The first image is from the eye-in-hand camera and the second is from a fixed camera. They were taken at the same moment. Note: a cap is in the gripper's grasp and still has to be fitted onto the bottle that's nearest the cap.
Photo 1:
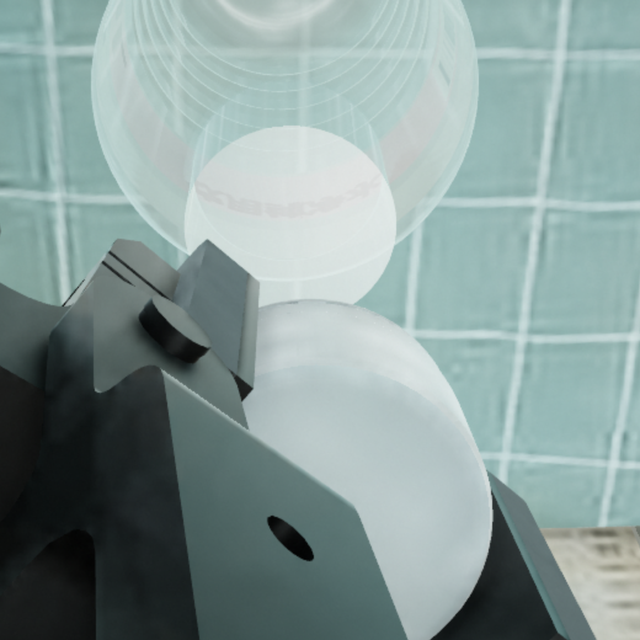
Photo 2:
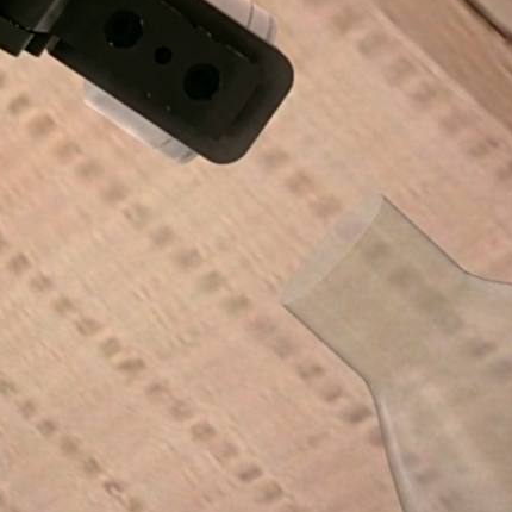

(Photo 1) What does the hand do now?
Swing the cap's rear end 11 degrees away from the camera, pivoting on its leading end. Move the cap 0.9 mm left and 11.1 mm towards the camera. Then push it straight on.
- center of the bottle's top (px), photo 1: (290, 229)
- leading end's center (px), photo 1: (308, 441)
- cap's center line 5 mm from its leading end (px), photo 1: (310, 460)
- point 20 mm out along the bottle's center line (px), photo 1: (293, 298)
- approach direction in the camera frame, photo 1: [0.00, -0.47, 0.88]
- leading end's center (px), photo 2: (226, 91)
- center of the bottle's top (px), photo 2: (331, 249)
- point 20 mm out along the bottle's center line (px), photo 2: (247, 172)
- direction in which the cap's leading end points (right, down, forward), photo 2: [0.82, 0.54, 0.21]
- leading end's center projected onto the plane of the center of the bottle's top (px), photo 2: (355, 210)
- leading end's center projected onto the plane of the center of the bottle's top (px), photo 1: (301, 310)
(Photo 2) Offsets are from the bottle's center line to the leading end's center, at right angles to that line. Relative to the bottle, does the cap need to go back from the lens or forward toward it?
Forward toward the lens, 7.9 mm.
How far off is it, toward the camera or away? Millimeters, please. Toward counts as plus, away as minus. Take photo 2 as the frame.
-7.9 mm
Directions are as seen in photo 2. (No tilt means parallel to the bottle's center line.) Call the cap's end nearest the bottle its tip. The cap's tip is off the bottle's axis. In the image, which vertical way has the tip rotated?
Up
